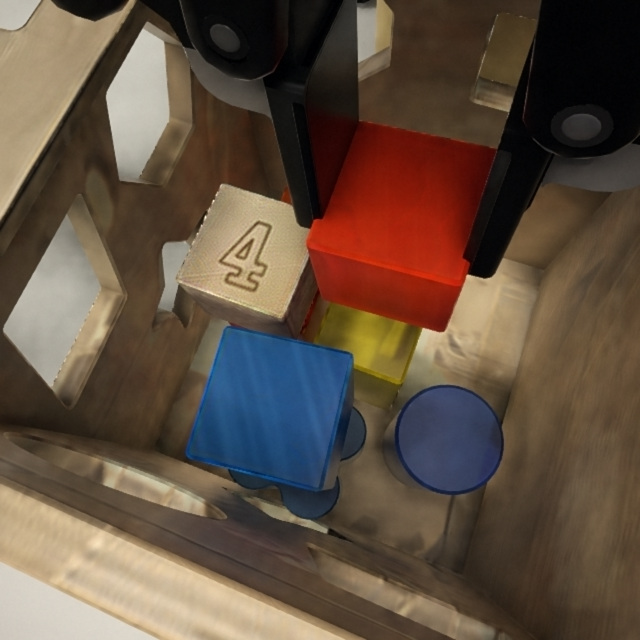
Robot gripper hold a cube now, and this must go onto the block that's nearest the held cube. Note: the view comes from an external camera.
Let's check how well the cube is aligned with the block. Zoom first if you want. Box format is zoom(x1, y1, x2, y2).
zoom(250, 130, 540, 420)
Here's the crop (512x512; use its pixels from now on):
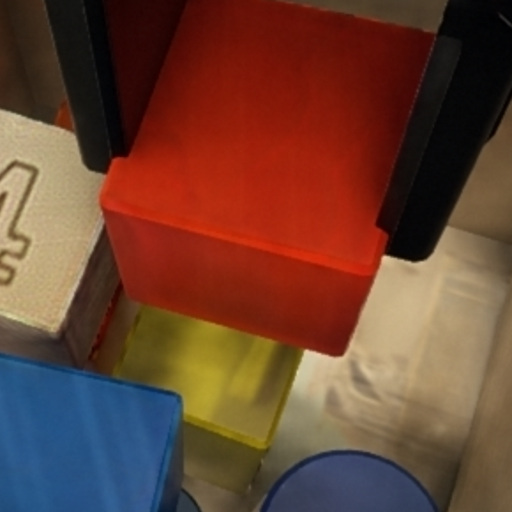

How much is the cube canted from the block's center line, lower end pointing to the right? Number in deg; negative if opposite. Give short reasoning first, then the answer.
Lower end at [263, 230]
20 mm back along its center line: [268, 151]
If it were straight, that would be at [278, 156]
The difference has a component of 9.7 px to the left
At about 9.25 px/mm, that's 9.7 / 9.25 = 1.0 mm
Its tail end leans asin(1.0 / 20) = 3° that way, so its lower end points to the right
So: 3

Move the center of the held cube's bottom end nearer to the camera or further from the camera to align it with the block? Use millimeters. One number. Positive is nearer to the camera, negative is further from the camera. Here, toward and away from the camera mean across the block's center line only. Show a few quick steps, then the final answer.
Lower end at [263, 230], block at [215, 341]
Gap along the axis ≈ 34.7 mm
Pushed straight on, it lands at [246, 316]
Its miss has a component of 29.6 px further from the camera
Scale that way ≈ 5.8 px/mm
Offset = 29.6 / 5.8 = 5.1 mm
So: 5.1

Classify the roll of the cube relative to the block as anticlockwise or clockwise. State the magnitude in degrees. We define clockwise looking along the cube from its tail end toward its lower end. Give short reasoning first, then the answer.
Across its lower end, its midline runs from [158, 203] to [373, 259]
Matched to the block, that would run from [160, 198] to [371, 264]
So it's rolled about 3° anticlockwise
So: 3 degrees anticlockwise
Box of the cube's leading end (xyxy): [123, 112, 400, 362]
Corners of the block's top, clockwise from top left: [166, 238], [326, 293], [269, 451], [103, 389]
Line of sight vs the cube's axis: 25 degrees
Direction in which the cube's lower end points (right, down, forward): [0.11, 0.32, 0.94]
